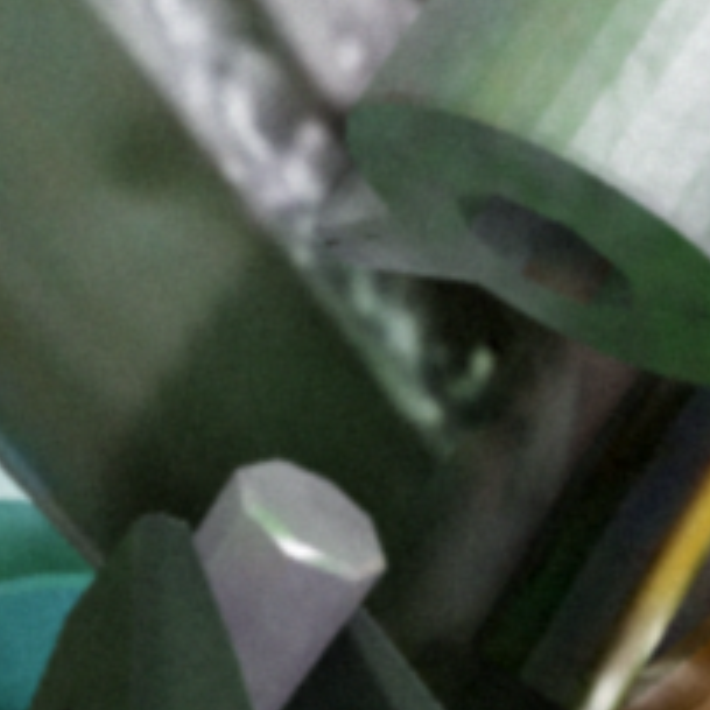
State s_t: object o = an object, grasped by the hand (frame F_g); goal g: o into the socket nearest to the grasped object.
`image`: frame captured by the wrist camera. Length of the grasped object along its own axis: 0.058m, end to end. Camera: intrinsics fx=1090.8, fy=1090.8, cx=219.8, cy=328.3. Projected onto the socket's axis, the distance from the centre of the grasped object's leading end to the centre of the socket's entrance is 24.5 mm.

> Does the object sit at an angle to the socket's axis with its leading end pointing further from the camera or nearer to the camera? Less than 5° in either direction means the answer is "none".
nearer
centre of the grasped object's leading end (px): [315, 510]
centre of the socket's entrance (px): [543, 253]
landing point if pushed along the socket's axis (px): [505, 227]
